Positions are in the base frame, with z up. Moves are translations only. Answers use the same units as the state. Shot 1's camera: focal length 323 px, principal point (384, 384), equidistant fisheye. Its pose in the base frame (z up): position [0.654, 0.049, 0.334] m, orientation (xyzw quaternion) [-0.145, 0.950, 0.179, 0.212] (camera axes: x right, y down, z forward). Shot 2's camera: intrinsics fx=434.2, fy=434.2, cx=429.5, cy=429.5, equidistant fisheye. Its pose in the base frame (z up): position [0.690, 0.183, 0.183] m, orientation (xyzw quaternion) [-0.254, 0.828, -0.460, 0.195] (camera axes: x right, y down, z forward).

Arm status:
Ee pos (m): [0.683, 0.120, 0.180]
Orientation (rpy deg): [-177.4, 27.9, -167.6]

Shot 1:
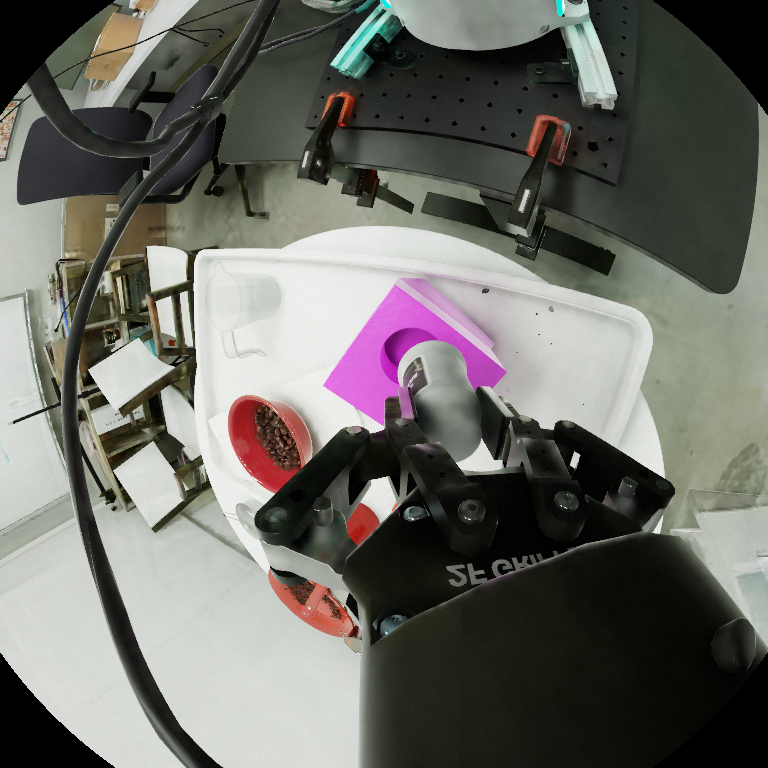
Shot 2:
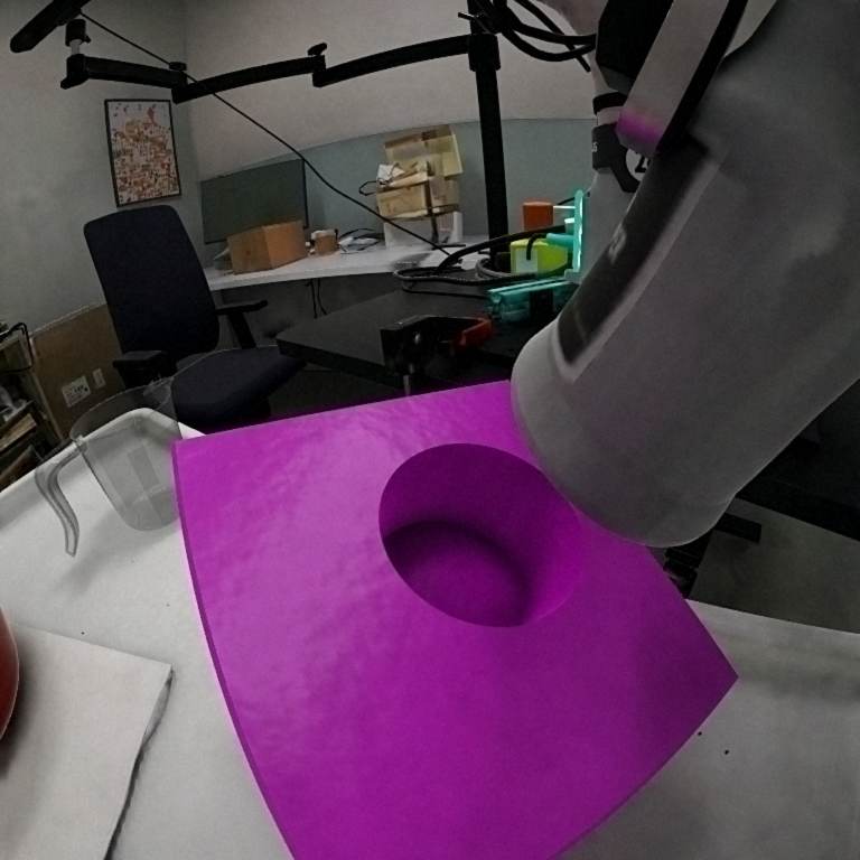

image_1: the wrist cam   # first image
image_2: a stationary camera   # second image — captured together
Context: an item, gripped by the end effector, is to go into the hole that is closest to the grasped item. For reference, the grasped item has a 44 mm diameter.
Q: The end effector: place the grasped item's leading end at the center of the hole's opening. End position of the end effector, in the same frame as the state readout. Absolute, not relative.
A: [0.707, 0.126, 0.152]

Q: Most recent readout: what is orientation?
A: [-177.4, 27.9, -167.6]
